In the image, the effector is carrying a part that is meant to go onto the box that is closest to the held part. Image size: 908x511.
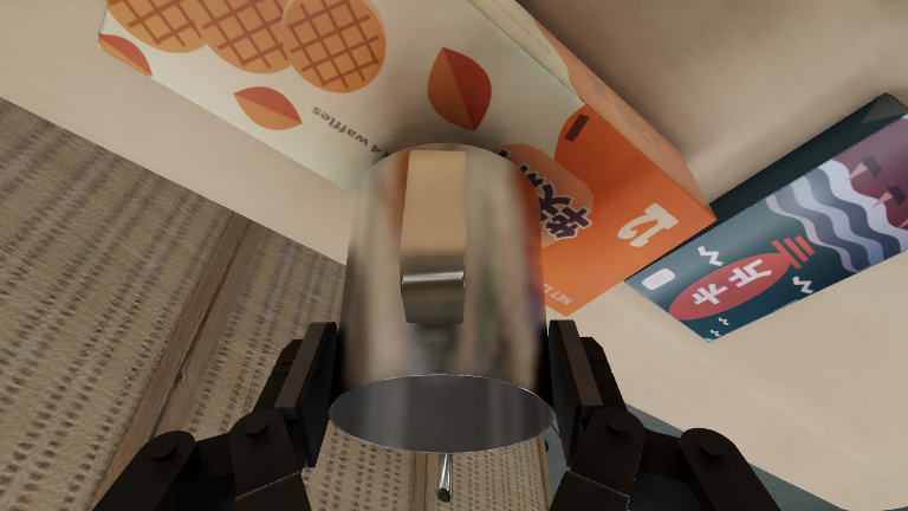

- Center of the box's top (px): (450, 146)
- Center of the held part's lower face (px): (446, 214)
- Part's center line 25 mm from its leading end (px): (445, 265)
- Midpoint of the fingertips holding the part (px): (443, 344)
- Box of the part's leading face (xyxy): [353, 140, 538, 268]
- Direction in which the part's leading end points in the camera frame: [0.01, -0.79, 0.61]
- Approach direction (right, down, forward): [0.01, -0.71, 0.70]
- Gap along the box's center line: 12 mm
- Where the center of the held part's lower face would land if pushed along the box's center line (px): (446, 195)
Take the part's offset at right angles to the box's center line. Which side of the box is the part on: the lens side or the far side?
the far side
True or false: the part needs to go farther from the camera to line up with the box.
False
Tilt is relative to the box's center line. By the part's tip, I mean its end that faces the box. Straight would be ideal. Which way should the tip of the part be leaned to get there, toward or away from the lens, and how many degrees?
Away from the lens, 7°
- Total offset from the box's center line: 23 mm
